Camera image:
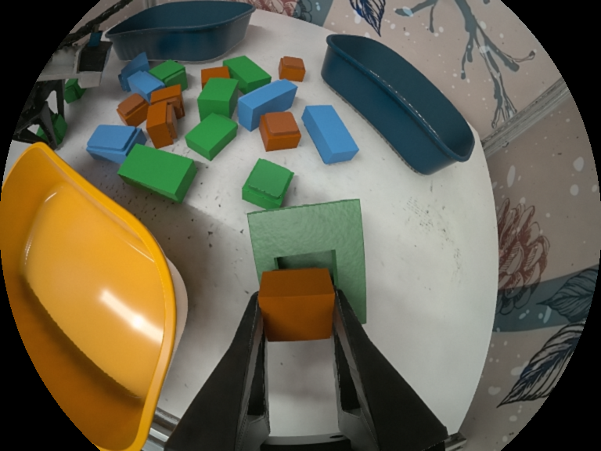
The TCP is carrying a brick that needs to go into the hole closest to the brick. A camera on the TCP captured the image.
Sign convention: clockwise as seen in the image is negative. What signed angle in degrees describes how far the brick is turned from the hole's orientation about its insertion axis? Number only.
-5
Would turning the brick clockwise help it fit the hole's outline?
No.
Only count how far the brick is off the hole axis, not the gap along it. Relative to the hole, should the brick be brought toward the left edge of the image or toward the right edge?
It should be brought toward the right edge.
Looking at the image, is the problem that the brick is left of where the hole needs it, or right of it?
It's left of it.
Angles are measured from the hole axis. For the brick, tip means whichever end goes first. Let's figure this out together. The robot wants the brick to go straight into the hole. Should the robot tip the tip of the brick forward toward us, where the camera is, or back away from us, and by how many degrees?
Back away from us, 16 degrees.
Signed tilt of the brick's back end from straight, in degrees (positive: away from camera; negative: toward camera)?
+16°
